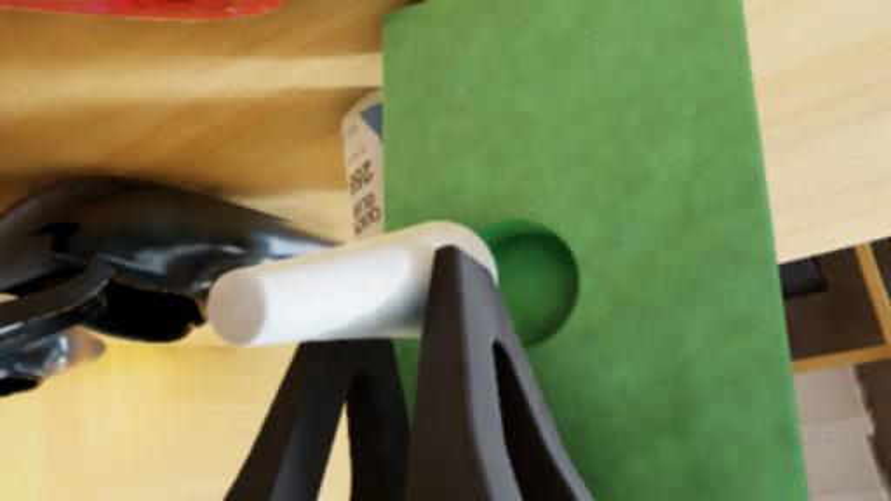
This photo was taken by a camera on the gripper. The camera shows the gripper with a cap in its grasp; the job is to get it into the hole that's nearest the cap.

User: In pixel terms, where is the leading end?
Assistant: (439,279)
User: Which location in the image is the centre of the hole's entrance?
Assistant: (509,283)
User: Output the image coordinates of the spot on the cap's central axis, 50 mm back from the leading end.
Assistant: (272,303)
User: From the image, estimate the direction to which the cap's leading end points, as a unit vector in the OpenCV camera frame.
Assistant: [0.39, -0.02, 0.92]
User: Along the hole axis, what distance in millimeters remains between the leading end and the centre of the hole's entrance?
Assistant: 17.2 mm
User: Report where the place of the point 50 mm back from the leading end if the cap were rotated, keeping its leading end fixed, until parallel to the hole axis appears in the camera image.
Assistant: (268,221)
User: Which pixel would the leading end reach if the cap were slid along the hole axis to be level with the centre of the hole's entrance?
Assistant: (473,290)
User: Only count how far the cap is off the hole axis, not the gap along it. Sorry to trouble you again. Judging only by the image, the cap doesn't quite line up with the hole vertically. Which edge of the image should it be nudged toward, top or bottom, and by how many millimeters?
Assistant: Top, 4.0 mm
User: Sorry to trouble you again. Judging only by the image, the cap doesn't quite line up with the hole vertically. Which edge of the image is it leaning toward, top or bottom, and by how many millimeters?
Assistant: Bottom, 4.0 mm
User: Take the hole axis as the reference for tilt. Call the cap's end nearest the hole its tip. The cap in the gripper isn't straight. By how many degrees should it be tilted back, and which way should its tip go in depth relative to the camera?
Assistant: 4.9°, tip toward the camera
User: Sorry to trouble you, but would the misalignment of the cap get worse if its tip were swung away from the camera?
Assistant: Yes
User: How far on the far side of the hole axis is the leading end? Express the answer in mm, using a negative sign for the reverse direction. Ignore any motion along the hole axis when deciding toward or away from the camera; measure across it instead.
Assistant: 7.0
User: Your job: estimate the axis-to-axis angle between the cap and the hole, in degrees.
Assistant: 11.4 deg
